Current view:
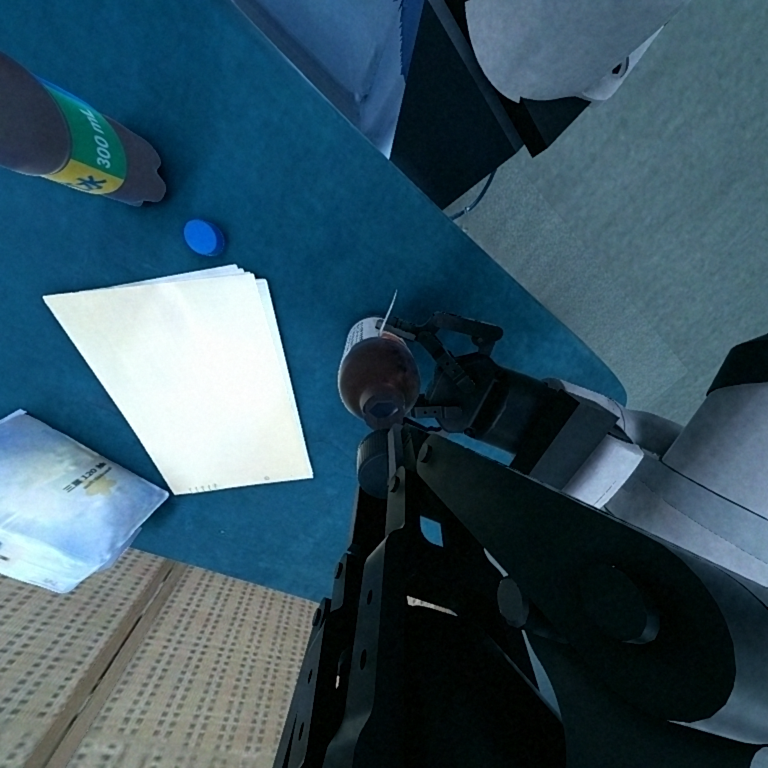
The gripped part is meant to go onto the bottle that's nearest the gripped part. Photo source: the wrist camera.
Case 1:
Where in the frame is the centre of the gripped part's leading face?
(385, 451)
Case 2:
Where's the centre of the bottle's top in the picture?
(384, 416)
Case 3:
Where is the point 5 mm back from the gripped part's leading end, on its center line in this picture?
(386, 457)
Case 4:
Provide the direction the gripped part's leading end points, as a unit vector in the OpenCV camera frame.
[-0.06, -0.39, 0.92]
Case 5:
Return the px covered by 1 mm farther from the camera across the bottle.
1.4
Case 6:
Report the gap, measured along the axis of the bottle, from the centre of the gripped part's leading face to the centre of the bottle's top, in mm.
22.7 mm
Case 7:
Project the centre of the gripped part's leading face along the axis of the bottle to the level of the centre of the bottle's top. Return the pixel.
(383, 427)
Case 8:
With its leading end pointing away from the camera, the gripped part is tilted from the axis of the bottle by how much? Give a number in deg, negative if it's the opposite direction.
1.0
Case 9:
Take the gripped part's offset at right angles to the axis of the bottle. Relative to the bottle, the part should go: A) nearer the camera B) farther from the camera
A
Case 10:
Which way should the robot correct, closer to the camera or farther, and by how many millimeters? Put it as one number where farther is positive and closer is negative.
-7.5 mm
